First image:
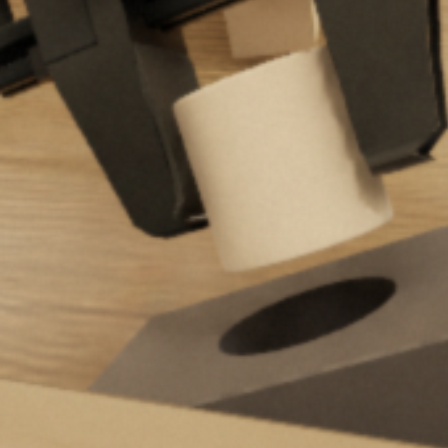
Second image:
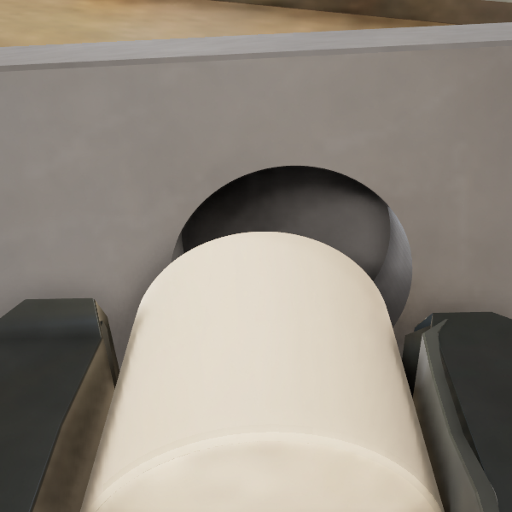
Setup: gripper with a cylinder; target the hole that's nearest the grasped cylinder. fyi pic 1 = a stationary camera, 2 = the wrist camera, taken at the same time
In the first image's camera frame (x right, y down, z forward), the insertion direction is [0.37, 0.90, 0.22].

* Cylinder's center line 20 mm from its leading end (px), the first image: x=272, y=133
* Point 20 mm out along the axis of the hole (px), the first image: x=266, y=209
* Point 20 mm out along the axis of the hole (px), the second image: x=304, y=363
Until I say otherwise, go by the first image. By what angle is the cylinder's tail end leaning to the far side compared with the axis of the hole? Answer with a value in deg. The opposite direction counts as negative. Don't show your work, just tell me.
4.3
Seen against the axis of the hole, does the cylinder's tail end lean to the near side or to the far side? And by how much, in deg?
4.3° to the far side
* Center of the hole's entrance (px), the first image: x=304, y=314
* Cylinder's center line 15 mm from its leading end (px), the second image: x=263, y=431
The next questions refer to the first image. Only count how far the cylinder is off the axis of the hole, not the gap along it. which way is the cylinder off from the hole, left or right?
right
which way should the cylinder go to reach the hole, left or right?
left
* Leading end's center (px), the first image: x=307, y=244
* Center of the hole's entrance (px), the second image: x=293, y=280
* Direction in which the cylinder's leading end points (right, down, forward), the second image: [-0.06, -0.46, 0.88]
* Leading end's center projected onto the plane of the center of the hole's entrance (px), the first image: x=329, y=304
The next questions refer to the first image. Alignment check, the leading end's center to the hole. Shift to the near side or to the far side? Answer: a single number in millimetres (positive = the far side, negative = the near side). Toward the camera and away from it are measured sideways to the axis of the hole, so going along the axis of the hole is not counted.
-0.9
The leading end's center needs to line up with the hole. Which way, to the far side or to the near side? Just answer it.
Near side
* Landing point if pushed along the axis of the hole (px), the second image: x=262, y=294
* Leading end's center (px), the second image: x=263, y=339
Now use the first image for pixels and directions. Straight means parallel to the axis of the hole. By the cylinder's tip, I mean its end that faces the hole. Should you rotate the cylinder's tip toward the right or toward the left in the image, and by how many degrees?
Toward the right, 2.2°
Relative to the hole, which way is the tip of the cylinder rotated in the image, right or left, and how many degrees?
Left, 2.2 degrees
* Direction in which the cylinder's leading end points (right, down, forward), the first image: [0.32, 0.93, 0.15]
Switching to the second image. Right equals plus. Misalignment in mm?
-4.4 mm
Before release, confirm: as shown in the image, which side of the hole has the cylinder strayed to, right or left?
Left
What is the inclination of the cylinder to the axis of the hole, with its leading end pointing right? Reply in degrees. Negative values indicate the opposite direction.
1.3
